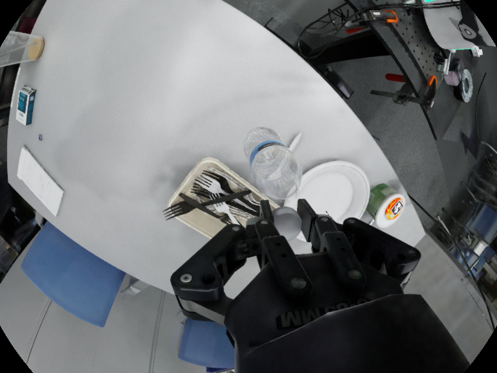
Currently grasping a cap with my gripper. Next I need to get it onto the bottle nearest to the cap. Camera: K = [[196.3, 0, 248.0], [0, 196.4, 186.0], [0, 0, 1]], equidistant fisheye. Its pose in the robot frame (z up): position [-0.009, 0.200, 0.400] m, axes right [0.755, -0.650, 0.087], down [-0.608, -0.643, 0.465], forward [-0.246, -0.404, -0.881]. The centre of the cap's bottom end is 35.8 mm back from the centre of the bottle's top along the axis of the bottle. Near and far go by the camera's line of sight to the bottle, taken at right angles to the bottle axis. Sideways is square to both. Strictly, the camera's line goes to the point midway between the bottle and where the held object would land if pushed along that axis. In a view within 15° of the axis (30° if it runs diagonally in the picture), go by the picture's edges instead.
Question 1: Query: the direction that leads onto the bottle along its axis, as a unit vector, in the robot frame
[0.00, 0.00, -1.00]
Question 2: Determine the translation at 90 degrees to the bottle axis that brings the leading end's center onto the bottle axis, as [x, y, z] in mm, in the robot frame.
[14.4, -4.5, 0.0]
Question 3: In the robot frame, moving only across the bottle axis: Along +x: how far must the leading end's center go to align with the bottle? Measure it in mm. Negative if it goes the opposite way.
14
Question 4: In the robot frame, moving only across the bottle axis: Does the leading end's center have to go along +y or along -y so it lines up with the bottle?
-y
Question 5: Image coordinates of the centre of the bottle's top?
(288, 193)
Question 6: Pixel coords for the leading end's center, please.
(282, 220)
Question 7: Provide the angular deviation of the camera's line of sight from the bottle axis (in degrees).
34
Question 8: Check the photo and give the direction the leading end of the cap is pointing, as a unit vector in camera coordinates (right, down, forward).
[-0.05, -0.36, 0.93]
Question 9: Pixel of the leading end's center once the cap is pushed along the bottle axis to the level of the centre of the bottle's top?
(274, 199)
